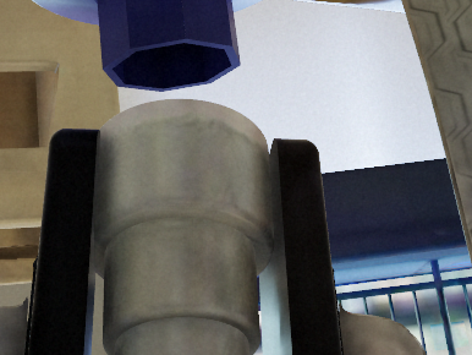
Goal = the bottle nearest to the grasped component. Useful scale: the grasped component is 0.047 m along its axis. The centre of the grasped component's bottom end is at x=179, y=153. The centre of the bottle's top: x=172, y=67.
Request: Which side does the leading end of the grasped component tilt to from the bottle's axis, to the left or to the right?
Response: Right

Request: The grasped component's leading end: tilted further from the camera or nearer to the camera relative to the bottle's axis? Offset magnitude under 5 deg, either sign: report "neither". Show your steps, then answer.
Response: If it were straight, the grasped component would be seen about 75° from end-on
It's seen about 54° from end-on
Its back end leans 75 - 54 = 21° nearer to the camera, so its leading end points further from the camera
Answer: Further

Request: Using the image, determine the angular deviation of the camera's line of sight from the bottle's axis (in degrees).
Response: 69 deg

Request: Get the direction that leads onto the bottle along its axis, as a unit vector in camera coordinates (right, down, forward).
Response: [-0.12, -0.93, 0.35]

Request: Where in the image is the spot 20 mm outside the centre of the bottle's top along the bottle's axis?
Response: x=185, y=190

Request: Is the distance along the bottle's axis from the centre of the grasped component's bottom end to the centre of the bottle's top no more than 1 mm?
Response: No

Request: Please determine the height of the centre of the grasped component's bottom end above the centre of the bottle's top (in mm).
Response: 14.0 mm

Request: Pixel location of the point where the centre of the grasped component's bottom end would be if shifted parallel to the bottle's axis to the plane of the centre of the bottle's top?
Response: x=170, y=68

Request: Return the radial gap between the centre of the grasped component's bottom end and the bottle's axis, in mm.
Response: 0.5 mm

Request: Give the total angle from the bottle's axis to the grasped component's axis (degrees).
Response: 21 deg
